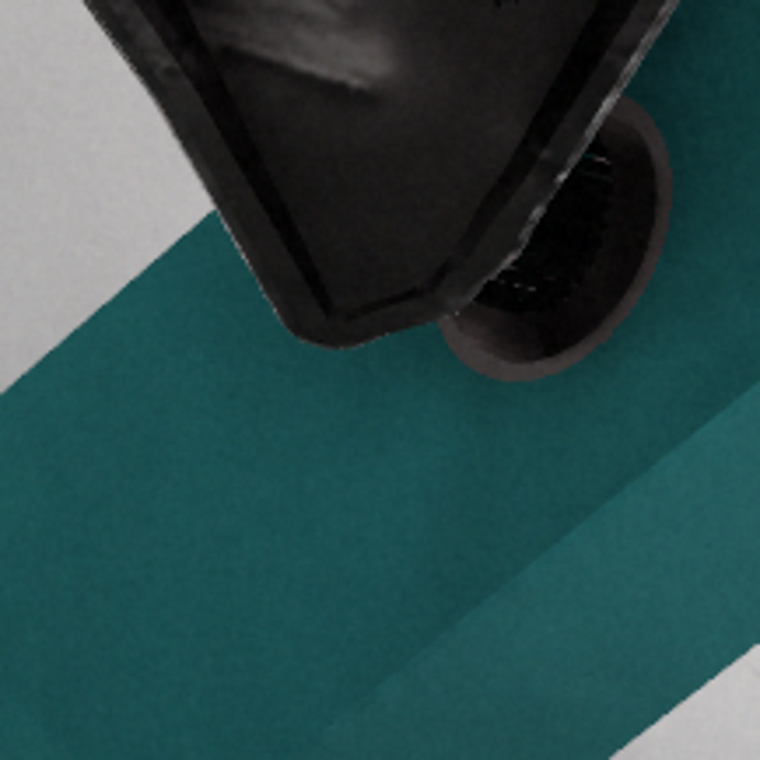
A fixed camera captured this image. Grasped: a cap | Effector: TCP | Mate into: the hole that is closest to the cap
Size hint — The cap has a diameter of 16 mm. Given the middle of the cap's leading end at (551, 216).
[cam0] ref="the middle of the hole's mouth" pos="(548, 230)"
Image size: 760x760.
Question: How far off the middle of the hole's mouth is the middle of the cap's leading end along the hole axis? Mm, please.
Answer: 2 mm

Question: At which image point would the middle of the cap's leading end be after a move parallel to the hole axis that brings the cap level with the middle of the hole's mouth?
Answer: (567, 224)

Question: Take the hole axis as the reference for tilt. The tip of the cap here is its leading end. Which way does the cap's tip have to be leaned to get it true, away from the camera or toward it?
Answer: Away

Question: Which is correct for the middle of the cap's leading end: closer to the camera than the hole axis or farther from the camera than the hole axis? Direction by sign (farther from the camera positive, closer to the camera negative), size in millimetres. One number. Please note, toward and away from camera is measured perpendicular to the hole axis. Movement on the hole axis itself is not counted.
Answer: -2

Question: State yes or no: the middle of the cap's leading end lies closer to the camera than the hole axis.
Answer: Yes
